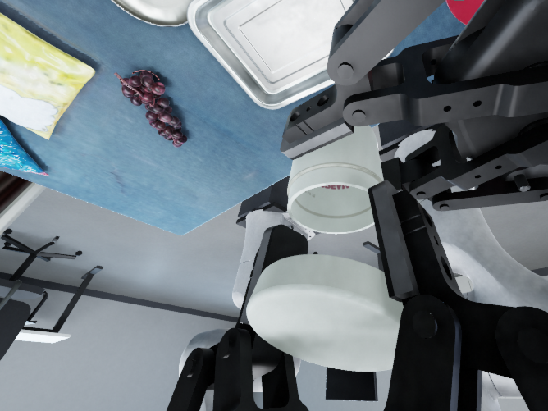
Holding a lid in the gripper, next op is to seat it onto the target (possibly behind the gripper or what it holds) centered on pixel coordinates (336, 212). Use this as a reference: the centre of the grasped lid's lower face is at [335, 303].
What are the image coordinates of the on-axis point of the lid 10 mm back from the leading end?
[329, 336]
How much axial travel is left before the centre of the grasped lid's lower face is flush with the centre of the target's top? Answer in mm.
39.8 mm
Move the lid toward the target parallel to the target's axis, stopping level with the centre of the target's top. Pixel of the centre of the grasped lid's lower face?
[336, 202]
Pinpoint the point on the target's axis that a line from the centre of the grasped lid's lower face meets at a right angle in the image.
[334, 308]
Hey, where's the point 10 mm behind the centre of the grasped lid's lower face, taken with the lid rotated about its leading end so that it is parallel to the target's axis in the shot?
[334, 339]
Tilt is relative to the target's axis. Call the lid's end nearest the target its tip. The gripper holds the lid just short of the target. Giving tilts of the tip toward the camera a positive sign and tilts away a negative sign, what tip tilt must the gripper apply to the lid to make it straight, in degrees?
+13°
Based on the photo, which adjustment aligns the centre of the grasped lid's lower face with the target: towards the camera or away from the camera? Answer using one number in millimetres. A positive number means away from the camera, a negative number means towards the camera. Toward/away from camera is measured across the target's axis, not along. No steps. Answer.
8.1
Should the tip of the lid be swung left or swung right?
It should be swung left.
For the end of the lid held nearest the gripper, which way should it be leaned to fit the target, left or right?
right
